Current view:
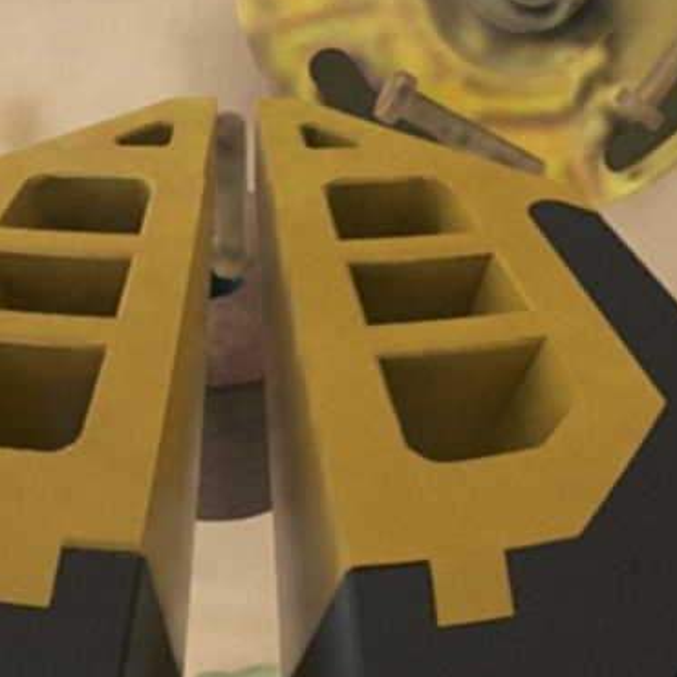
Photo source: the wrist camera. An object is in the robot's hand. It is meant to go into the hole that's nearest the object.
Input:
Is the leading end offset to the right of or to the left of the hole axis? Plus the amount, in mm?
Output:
Right, 3.0 mm
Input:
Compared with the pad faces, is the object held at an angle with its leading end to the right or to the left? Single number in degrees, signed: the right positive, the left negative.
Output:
+2
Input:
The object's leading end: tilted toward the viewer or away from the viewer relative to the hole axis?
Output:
Away
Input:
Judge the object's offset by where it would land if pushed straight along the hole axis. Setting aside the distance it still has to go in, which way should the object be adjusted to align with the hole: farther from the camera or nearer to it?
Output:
Farther
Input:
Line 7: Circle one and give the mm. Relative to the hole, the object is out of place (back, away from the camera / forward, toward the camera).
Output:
Forward, toward the camera, 1.8 mm
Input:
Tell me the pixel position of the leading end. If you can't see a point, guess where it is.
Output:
(234, 259)
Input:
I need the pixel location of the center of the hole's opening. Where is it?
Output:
(211, 276)
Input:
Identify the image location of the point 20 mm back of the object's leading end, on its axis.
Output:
(229, 147)
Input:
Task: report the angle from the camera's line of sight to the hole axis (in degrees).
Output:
44°
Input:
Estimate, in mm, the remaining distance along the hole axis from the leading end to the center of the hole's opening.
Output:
4.9 mm
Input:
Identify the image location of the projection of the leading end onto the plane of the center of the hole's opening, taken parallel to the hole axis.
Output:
(234, 285)
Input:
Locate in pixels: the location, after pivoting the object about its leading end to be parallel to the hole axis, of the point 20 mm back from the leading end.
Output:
(233, 136)
